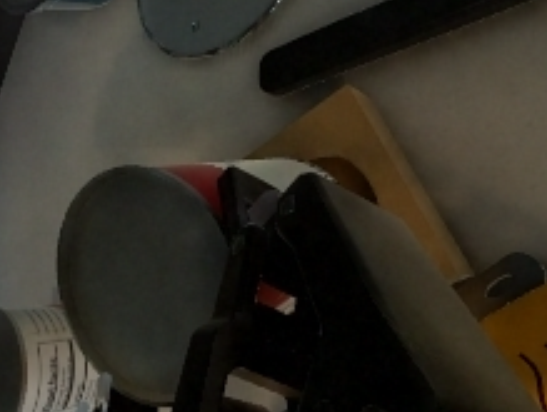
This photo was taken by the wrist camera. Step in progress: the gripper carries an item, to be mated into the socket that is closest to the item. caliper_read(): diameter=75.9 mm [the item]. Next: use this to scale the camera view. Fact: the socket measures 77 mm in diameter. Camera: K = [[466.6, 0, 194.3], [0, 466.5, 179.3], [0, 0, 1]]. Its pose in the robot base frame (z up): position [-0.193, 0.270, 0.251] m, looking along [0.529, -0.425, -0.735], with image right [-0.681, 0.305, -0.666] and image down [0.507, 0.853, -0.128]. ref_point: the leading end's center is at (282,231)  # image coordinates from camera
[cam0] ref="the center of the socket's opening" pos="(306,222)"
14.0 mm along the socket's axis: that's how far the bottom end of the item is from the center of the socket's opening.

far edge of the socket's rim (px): (247,216)
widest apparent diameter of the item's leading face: 152 px
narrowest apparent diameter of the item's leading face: 135 px
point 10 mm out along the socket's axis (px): (297,221)
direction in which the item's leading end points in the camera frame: [0.57, -0.07, 0.82]
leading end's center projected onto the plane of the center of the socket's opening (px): (296,232)

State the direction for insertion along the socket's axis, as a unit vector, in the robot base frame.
[0.00, 0.00, -1.00]

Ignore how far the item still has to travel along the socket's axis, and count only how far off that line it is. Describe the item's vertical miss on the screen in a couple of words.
Too far down

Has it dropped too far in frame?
Yes

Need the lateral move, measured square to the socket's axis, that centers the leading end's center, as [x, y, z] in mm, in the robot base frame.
[-7.7, -2.0, 0.0]

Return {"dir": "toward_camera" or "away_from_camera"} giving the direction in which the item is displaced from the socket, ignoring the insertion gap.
{"dir": "away_from_camera"}

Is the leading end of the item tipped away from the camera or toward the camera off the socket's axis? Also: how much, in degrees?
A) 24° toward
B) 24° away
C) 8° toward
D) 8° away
D

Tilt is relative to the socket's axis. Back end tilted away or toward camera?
toward

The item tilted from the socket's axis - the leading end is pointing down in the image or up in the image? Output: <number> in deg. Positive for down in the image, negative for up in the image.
-11
